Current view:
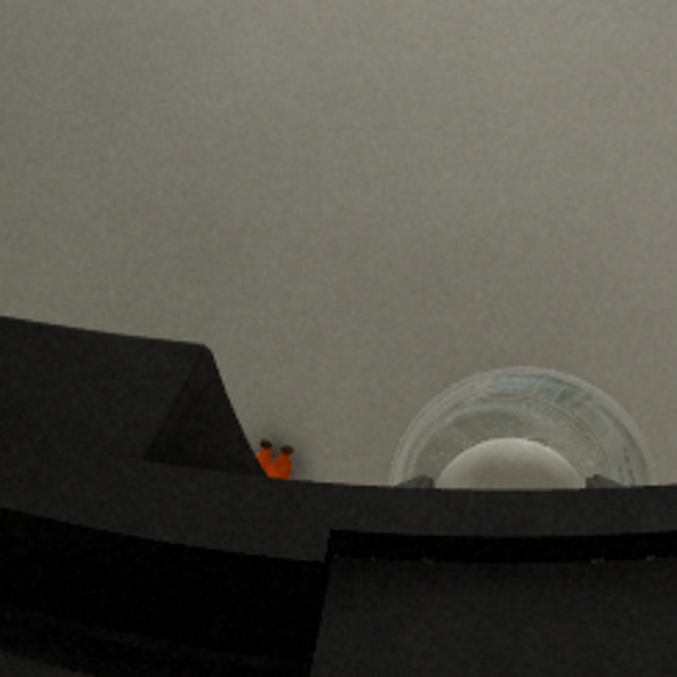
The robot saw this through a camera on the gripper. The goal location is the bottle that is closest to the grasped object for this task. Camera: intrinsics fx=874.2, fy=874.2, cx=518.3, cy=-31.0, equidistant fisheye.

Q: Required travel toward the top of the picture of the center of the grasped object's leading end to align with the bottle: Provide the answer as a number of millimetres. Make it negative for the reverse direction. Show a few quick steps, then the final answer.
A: Leading end at (510, 511), bottle at (545, 496)
Gap along the axis ≈ 4.5 mm
Pushed straight on, it lands at (508, 510)
Its miss has a component of 14.4 px toward the bottom of the picture
Scale that way ≈ 5.04 px/mm
Offset = 14.4 / 5.04 = 2.9 mm
Answer: 2.9
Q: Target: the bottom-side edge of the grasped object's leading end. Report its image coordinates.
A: (509, 583)
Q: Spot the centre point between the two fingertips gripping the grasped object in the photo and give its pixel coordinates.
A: (503, 494)
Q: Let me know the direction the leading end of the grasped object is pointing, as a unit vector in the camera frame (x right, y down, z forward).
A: [-0.01, 0.47, 0.88]
